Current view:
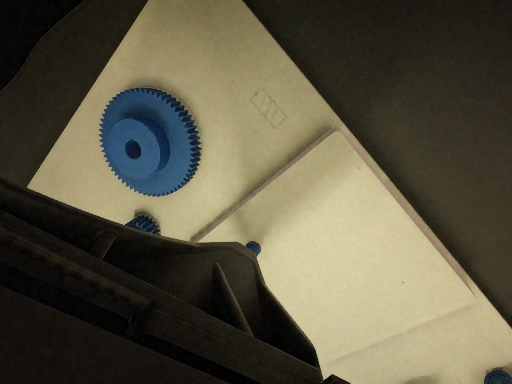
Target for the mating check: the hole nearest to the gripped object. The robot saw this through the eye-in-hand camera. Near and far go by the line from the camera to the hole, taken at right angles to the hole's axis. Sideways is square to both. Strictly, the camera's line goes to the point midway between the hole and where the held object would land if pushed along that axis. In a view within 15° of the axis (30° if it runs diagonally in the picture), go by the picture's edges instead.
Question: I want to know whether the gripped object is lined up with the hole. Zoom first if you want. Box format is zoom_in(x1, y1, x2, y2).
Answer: zoom_in(200, 190, 300, 290)
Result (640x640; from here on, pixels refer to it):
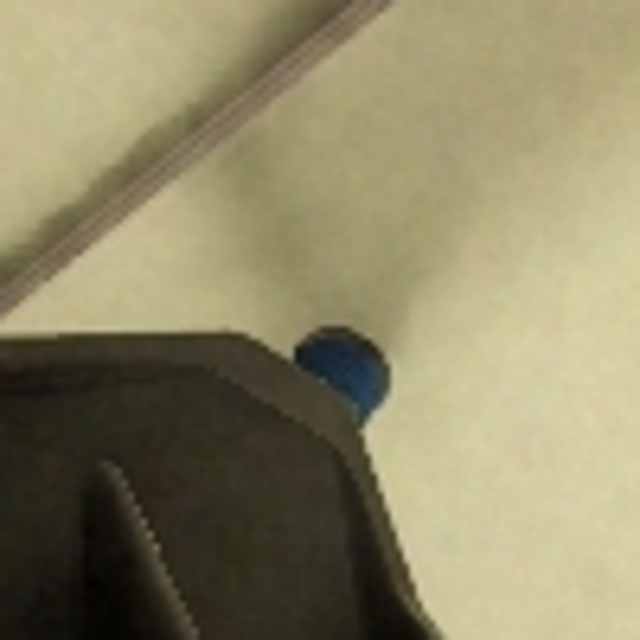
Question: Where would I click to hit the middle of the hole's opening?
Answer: (340, 373)
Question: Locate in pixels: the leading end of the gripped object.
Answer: (336, 379)
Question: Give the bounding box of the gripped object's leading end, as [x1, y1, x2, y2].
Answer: [290, 335, 383, 423]
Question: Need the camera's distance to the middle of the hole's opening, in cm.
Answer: 16.9 cm
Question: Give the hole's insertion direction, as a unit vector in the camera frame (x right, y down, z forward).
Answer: [0.28, -0.32, 0.90]
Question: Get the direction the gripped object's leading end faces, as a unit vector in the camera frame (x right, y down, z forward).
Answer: [0.25, -0.26, 0.93]
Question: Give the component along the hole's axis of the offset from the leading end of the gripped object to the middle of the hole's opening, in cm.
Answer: 0.17
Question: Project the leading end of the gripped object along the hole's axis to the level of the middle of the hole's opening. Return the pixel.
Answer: (342, 370)
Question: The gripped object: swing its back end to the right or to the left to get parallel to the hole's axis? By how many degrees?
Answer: Hard to tell from this view: probably between 24° left and 4° right. A closer look or another angle would help.
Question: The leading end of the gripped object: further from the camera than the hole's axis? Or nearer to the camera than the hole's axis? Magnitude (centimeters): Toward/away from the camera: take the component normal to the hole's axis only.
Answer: 0.04 cm nearer
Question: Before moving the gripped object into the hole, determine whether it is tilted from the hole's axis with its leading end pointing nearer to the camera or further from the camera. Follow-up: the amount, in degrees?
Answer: Hard to tell from this view: probably between 7° nearer and 21° further. I'd look again from closer, or from another side.
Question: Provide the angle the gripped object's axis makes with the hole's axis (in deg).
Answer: 4
